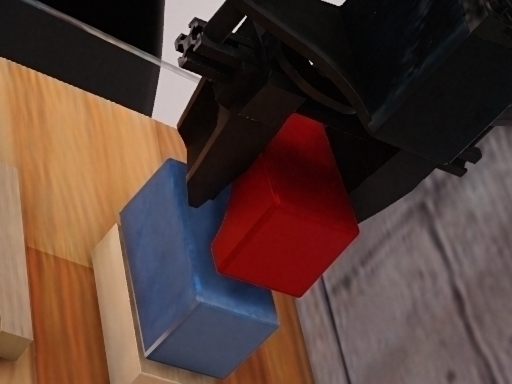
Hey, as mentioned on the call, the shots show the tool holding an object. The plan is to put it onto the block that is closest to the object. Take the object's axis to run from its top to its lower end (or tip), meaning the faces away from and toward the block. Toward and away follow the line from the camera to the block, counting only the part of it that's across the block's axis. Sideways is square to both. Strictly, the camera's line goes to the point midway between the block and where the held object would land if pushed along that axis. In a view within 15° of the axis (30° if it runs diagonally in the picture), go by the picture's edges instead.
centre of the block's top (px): (224, 238)
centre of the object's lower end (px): (237, 211)
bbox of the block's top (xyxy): [167, 153, 285, 328]
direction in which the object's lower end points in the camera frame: [-0.57, 0.66, 0.50]
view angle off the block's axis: 58°
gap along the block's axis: 8 mm
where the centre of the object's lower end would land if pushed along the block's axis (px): (221, 229)
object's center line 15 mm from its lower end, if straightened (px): (266, 178)
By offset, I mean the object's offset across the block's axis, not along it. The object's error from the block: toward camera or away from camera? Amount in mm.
Away from camera, 3 mm.
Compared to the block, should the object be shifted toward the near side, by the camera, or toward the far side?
Toward the near side, 3 mm.
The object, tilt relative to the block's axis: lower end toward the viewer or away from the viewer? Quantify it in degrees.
0°
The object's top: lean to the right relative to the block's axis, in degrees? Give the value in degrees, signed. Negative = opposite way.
-1
